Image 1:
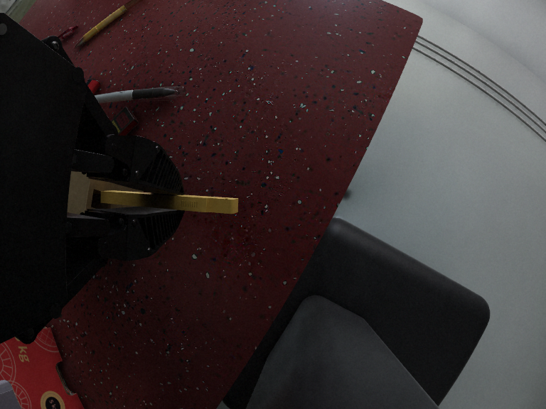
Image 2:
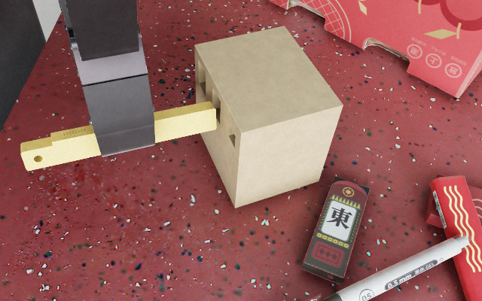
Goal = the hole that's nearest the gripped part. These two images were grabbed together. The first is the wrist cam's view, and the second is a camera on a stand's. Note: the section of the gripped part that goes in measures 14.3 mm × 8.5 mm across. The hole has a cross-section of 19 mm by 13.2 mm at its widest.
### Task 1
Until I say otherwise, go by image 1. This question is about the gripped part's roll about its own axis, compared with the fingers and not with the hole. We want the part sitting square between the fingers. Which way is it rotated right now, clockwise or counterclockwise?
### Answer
Right now it's rotated counterclockwise, by 6.0°.
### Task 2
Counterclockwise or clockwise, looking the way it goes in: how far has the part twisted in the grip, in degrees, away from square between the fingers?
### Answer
counterclockwise, 6.0 degrees
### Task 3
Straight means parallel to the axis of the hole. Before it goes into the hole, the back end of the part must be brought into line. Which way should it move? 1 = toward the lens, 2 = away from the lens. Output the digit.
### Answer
2
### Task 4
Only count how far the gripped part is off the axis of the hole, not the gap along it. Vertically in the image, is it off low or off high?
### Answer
High
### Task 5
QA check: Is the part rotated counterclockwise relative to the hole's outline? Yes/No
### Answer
Yes
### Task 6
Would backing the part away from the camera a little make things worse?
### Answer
Yes
